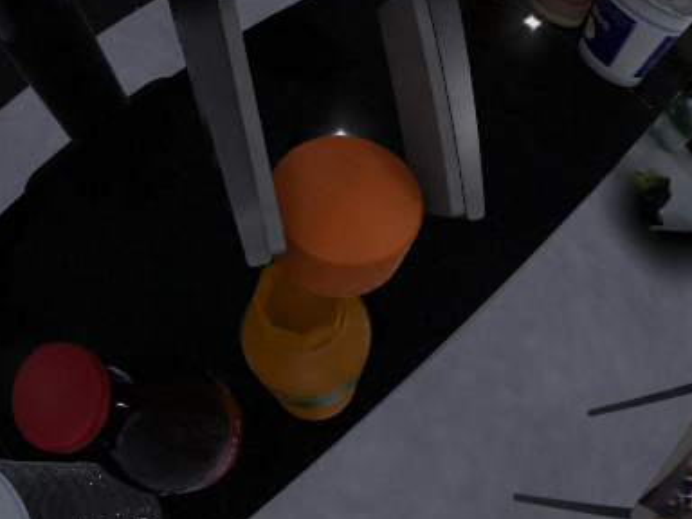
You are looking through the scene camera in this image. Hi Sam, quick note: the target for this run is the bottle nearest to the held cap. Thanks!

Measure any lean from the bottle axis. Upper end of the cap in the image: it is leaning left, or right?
right
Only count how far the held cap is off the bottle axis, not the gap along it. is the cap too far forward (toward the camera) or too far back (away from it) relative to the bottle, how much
too far back, 4 mm
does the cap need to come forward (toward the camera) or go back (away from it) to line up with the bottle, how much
forward, 4 mm
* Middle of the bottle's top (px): (299, 294)
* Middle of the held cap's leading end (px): (336, 233)
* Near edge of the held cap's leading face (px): (342, 298)
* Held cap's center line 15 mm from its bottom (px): (345, 200)
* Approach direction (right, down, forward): [0.06, 0.22, 0.97]
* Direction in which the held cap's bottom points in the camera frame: [-0.06, 0.22, 0.97]
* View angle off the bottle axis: 20°
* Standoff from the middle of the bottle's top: 29 mm
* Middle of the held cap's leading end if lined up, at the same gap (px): (291, 251)
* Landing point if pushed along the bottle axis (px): (335, 279)
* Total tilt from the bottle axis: 7°
